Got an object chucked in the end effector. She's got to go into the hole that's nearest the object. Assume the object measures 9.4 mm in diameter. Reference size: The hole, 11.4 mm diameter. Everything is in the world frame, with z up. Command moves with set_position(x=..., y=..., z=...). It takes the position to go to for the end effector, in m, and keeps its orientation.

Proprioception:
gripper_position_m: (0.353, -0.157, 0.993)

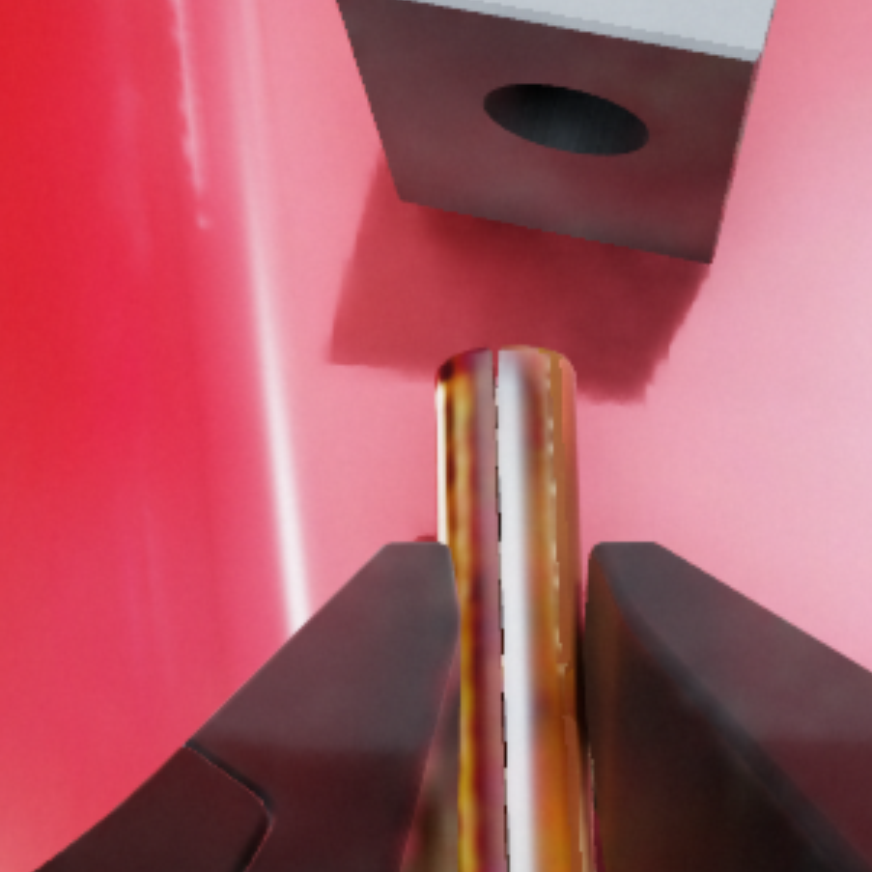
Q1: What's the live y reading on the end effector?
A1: -0.157

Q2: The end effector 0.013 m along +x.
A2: set_position(x=0.366, y=-0.157, z=0.993)
